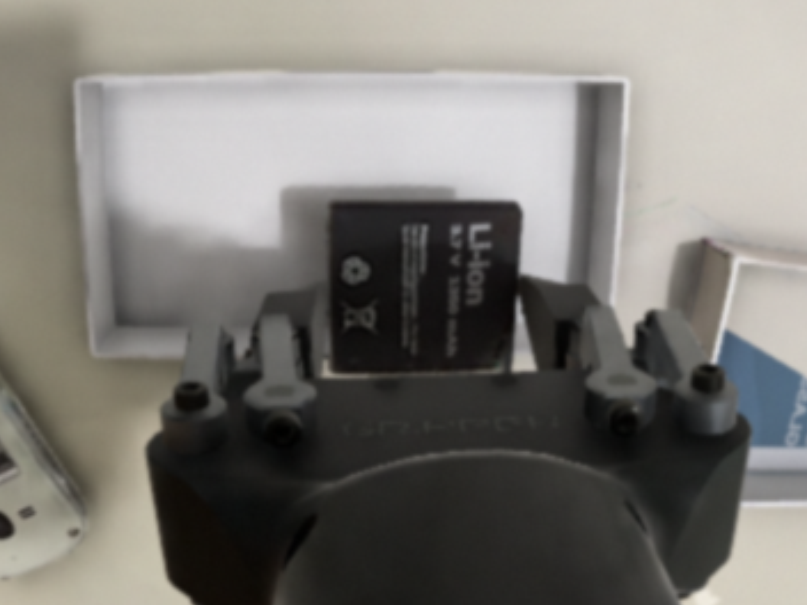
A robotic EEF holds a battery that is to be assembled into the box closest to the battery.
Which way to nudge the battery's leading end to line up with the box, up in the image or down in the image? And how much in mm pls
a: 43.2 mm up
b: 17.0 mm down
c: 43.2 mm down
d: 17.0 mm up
d

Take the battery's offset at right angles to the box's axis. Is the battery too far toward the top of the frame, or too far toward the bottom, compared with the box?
Too far toward the bottom

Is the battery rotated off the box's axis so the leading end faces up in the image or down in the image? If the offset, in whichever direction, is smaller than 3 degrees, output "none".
Up

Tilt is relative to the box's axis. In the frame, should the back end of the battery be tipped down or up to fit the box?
up
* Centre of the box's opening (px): [351, 221]
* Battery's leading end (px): [421, 285]
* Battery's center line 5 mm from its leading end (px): [422, 292]
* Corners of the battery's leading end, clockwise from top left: [326, 197], [520, 199], [508, 365], [328, 364]
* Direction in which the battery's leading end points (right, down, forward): [-0.01, -0.30, 0.95]
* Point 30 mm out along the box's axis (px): [353, 247]

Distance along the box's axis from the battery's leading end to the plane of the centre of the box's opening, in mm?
Can't tell exactly when looking along the axis: probably 0 to 17 mm. A side view would settle it.
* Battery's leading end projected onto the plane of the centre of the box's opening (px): [419, 277]
